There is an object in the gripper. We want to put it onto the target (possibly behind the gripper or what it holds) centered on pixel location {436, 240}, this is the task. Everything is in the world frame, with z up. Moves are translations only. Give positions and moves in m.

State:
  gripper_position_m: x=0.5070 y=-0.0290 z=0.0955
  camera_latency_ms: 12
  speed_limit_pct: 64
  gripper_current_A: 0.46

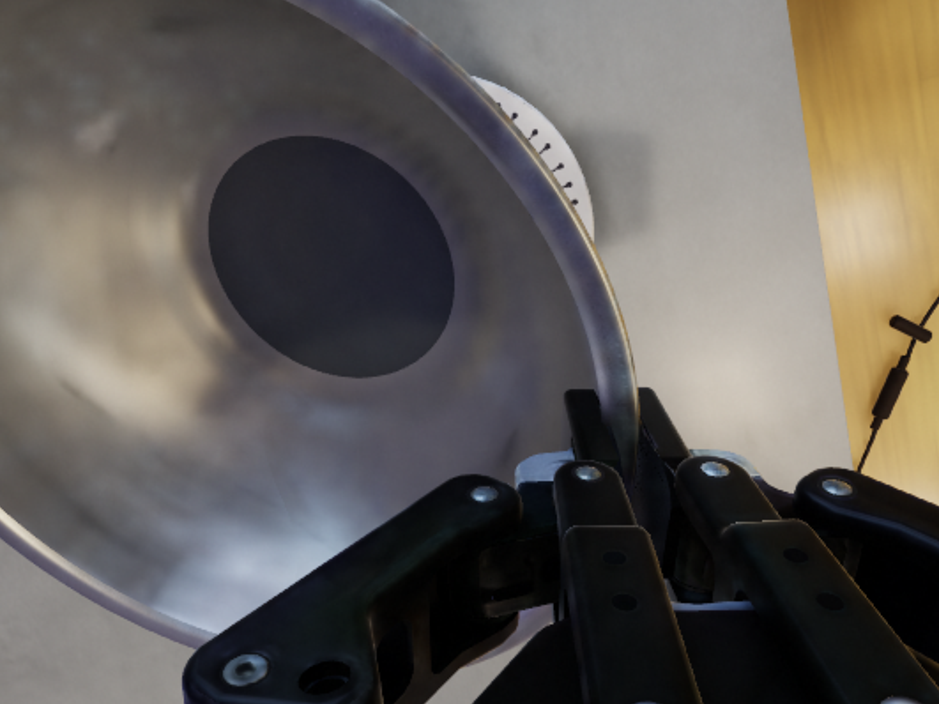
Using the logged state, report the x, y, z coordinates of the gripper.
x=0.5070 y=-0.0290 z=0.0955
